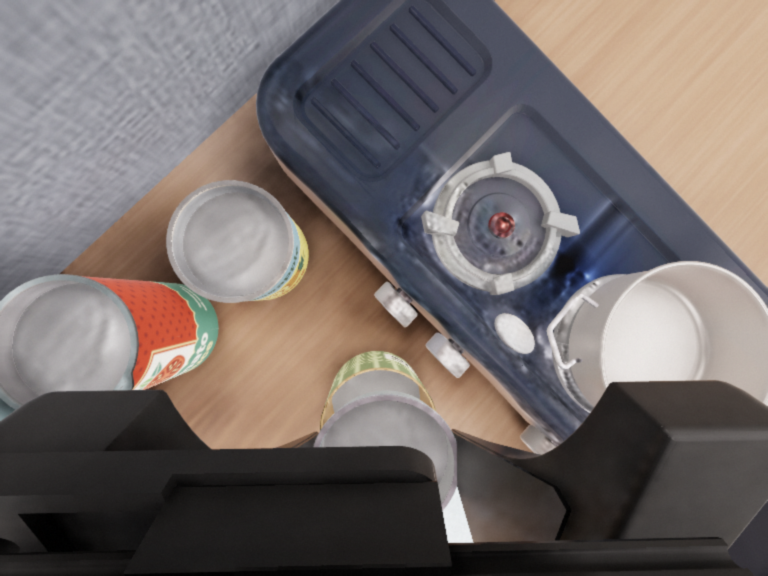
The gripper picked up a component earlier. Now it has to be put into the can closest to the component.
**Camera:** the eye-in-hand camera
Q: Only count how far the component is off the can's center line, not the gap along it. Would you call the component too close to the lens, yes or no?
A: No

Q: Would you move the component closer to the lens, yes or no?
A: Yes

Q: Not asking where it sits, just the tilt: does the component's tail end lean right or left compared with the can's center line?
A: Left

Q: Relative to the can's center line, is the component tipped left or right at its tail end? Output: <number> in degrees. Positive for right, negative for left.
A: -4.1

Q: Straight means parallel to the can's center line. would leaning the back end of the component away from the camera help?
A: no

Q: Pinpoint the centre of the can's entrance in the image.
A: (379, 427)

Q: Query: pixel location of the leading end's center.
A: (385, 451)

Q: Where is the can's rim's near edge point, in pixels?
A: (371, 370)

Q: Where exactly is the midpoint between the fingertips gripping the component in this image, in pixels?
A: (382, 438)

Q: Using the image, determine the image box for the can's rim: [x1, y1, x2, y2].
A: [322, 370, 434, 483]

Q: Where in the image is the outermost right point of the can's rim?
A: (434, 416)

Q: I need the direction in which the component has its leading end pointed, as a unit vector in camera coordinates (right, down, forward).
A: [-0.02, -0.08, 1.00]

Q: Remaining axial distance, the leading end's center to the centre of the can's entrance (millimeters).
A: 24 mm

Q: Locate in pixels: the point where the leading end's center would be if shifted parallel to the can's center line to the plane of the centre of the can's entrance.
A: (381, 429)
